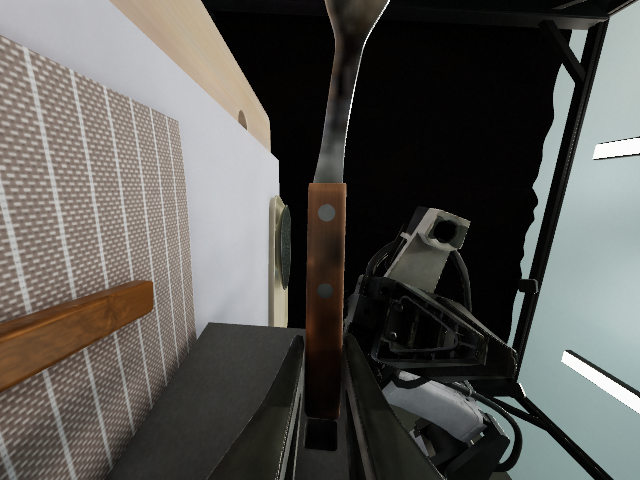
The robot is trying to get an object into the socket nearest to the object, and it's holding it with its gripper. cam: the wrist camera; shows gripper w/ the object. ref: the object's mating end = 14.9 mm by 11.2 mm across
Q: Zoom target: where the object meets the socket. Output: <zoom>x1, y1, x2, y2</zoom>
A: <zoom>220, 270, 430, 480</zoom>
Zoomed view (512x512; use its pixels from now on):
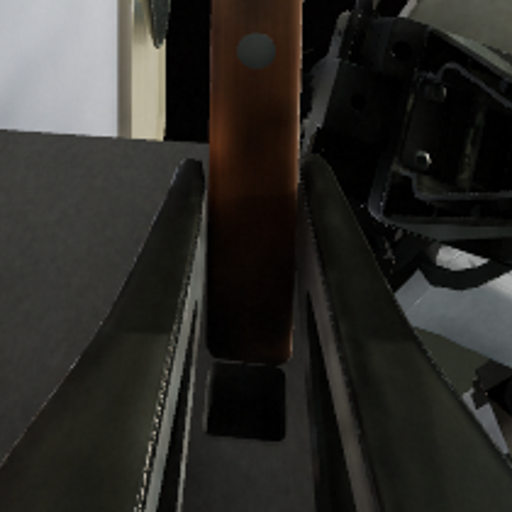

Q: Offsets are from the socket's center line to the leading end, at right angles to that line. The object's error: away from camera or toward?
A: Away from the camera.

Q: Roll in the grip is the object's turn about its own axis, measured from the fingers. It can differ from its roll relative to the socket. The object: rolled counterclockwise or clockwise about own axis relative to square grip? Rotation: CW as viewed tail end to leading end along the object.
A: clockwise

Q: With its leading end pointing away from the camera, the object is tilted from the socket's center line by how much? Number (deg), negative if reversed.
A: -12

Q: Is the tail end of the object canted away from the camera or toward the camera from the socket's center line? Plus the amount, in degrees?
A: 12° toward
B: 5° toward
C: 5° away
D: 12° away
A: D

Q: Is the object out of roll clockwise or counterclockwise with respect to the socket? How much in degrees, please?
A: clockwise, 3°

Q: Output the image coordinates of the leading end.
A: (250, 339)

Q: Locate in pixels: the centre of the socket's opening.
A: (245, 399)

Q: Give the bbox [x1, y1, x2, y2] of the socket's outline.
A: [201, 361, 286, 442]

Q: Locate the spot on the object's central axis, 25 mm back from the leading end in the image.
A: (254, 222)

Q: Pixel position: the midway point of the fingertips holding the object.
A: (251, 179)

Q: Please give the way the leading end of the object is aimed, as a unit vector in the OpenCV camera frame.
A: [-0.03, 0.97, 0.25]

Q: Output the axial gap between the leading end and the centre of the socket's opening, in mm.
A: 19 mm

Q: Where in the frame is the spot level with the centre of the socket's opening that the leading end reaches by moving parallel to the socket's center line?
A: (246, 395)
